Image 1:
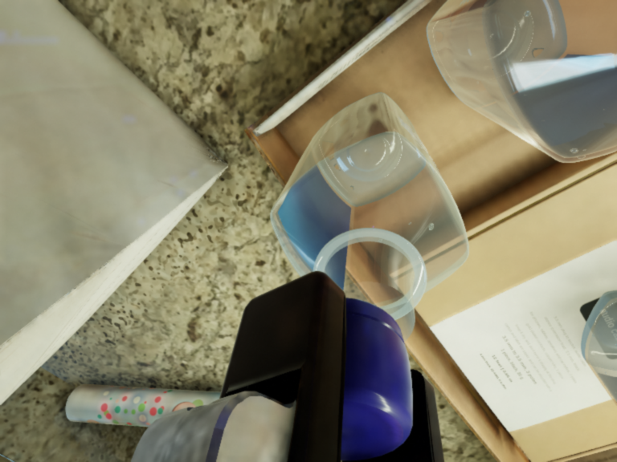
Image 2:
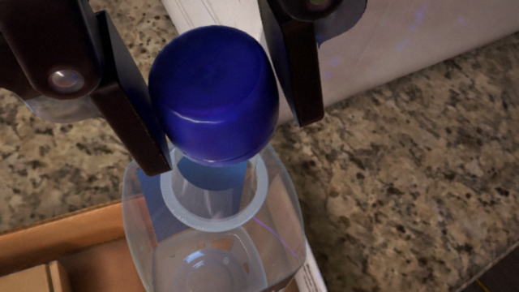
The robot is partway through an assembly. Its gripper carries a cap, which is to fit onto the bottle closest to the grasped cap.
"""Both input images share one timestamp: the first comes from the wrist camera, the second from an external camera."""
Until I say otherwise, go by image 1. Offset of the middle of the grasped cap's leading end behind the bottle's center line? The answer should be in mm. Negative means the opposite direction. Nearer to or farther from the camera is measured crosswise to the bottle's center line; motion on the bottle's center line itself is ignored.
+0.6

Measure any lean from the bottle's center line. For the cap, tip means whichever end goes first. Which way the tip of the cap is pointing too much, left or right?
It points too much to the left.

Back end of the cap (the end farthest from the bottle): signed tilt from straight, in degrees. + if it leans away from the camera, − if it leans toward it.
12°

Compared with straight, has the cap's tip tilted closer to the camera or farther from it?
Closer to the camera.
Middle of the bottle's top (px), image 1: [368, 319]
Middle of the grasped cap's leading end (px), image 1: [337, 337]
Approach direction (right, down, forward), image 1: [0.14, -0.44, 0.89]
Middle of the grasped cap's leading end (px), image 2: [223, 118]
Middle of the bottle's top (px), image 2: [216, 152]
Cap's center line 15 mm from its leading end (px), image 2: [212, 86]
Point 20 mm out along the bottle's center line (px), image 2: [218, 115]
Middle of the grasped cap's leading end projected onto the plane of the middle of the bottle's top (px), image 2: [223, 130]
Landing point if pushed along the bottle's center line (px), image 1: [339, 319]

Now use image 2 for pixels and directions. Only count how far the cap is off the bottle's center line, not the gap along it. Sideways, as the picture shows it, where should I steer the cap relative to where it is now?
Further left
